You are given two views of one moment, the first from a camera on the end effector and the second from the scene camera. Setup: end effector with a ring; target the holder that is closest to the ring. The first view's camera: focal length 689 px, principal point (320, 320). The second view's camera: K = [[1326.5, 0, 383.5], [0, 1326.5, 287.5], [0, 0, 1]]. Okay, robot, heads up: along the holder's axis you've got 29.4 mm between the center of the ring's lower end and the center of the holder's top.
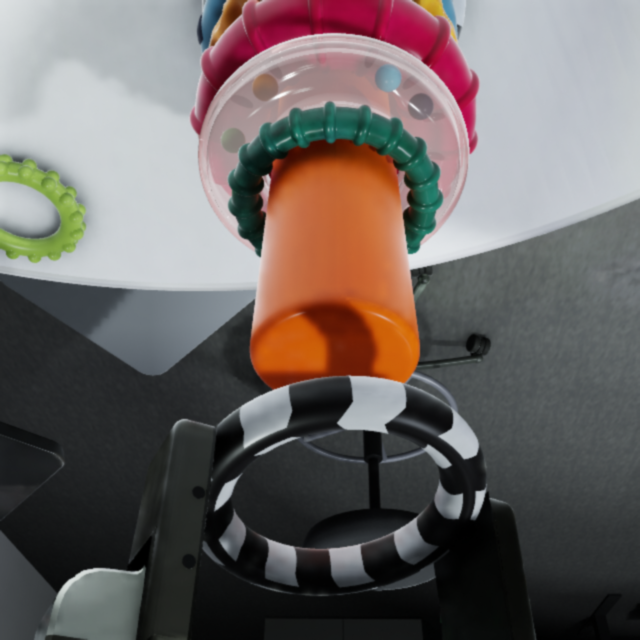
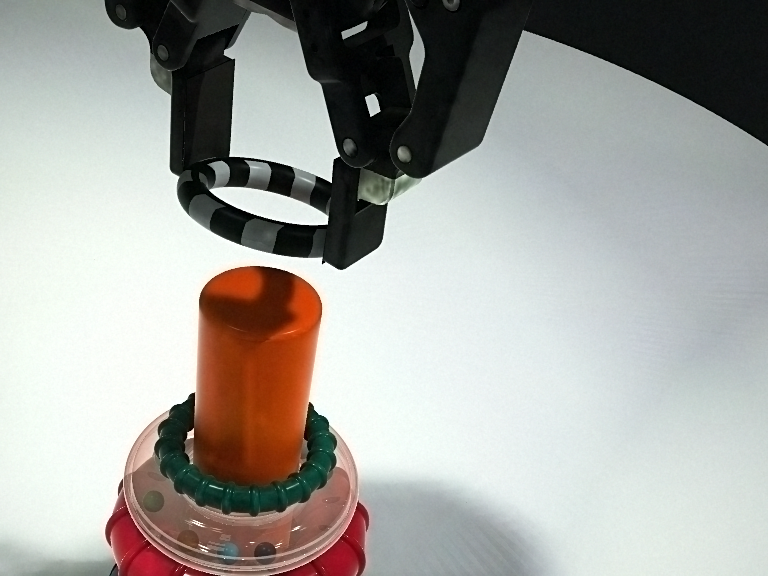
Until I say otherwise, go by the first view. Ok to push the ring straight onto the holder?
No. Swing the ring's back end 6 degrees left and 12 degrees to the far side, pivoting on its leading end. Then guide it straight on.
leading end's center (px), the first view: (333, 475)
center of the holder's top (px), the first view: (334, 364)
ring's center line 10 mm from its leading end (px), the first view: (339, 515)
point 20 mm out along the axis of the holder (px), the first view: (334, 438)
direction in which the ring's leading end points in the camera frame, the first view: [-0.09, -0.60, 0.80]
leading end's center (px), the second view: (268, 219)
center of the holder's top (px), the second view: (261, 296)
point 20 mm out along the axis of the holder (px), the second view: (266, 245)
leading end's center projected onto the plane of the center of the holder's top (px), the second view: (261, 295)
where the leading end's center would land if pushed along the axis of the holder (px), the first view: (333, 362)
